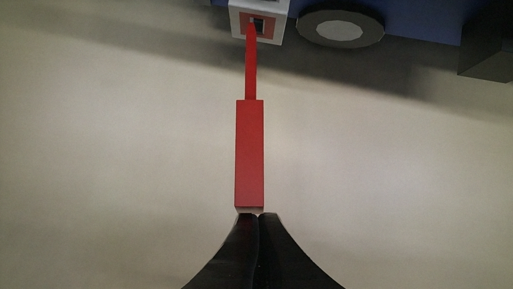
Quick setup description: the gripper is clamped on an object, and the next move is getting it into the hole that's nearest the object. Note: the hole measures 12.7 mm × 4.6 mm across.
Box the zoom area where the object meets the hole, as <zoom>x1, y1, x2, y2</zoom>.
<zoom>190, 0, 320, 130</zoom>
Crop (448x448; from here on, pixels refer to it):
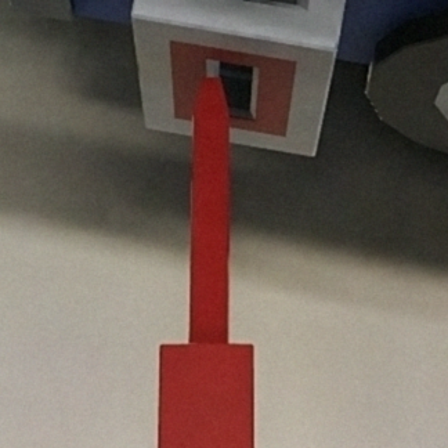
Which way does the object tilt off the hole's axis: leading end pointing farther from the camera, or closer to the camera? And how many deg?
Farther, 12°
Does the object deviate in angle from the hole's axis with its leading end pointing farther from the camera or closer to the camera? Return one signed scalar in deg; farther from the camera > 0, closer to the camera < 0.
12
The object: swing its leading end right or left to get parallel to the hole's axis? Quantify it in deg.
Right, 9°
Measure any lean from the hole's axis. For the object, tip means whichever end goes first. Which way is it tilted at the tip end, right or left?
left
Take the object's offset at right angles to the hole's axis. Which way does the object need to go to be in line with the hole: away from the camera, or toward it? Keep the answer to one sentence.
It needs to go away from the camera.
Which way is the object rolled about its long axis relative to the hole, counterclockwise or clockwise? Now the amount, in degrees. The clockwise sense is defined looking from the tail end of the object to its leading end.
Counterclockwise, 3°
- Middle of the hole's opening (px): (231, 90)
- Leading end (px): (212, 91)
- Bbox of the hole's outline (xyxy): [210, 61, 255, 116]
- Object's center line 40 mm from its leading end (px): (209, 423)
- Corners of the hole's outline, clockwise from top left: (210, 61), (255, 69), (250, 116), (210, 109)
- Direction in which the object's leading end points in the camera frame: [0.00, -0.96, 0.30]
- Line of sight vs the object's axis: 56°
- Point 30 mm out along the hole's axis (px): (185, 340)
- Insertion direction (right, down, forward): [0.17, -0.98, 0.11]
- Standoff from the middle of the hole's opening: 2.0 mm
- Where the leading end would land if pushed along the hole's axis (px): (215, 73)
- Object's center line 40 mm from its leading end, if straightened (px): (147, 435)
